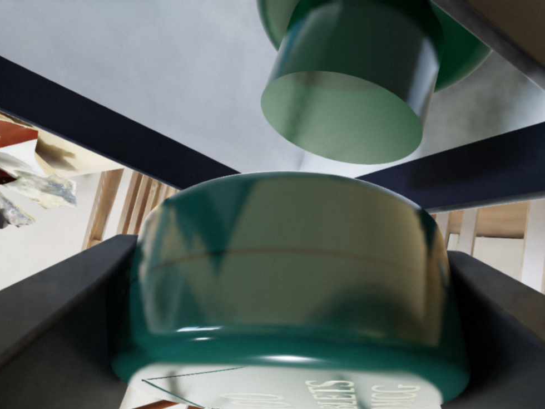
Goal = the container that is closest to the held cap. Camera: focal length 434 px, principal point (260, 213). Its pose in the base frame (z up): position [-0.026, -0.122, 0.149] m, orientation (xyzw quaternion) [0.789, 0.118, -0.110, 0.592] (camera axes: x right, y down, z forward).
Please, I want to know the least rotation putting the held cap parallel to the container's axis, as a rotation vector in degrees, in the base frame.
[15, -14, 0]
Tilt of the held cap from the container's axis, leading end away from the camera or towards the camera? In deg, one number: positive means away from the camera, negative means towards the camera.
+15
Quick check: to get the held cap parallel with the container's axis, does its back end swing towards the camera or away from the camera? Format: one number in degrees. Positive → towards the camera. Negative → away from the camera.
-15
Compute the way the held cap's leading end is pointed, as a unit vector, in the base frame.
[-0.24, -0.26, -0.93]
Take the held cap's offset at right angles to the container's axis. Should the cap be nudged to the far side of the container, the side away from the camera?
Yes
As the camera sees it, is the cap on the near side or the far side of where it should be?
the near side
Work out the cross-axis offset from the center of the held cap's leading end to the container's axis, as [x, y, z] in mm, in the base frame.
[2.5, -15.9, 0.0]
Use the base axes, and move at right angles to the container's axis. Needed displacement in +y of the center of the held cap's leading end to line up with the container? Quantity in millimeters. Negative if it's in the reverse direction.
-15.9
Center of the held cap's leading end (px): (287, 255)
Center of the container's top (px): (337, 124)
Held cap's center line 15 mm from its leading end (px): (285, 369)
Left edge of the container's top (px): (259, 102)
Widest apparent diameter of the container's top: 166 px
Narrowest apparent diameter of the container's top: 86 px
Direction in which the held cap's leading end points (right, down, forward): [0.05, -0.85, 0.52]
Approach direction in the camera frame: [0.31, -0.91, 0.27]
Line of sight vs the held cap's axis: 64 degrees
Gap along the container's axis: 30.5 mm
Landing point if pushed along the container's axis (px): (345, 72)
